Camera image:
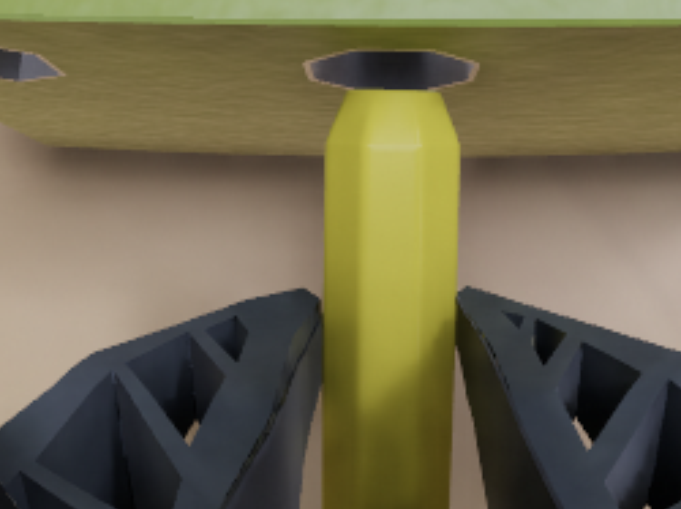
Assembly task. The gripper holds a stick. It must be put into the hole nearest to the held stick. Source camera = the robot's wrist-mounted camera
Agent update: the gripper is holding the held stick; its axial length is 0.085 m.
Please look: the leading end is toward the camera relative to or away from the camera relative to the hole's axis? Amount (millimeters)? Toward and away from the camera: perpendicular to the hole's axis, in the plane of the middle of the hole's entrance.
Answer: Toward, 2 mm

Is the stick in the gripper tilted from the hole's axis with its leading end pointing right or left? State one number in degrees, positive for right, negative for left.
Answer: 0.9

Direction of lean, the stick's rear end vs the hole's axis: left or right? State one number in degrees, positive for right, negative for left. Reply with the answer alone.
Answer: -0.9

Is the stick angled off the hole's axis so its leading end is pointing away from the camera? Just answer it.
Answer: No

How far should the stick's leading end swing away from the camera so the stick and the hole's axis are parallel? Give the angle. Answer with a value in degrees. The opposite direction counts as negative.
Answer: 12.1
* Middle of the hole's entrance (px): x=391, y=72
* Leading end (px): x=393, y=90
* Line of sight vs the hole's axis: 75.6°
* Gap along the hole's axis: 3 mm
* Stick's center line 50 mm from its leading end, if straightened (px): x=392, y=471
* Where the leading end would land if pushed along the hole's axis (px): x=393, y=68
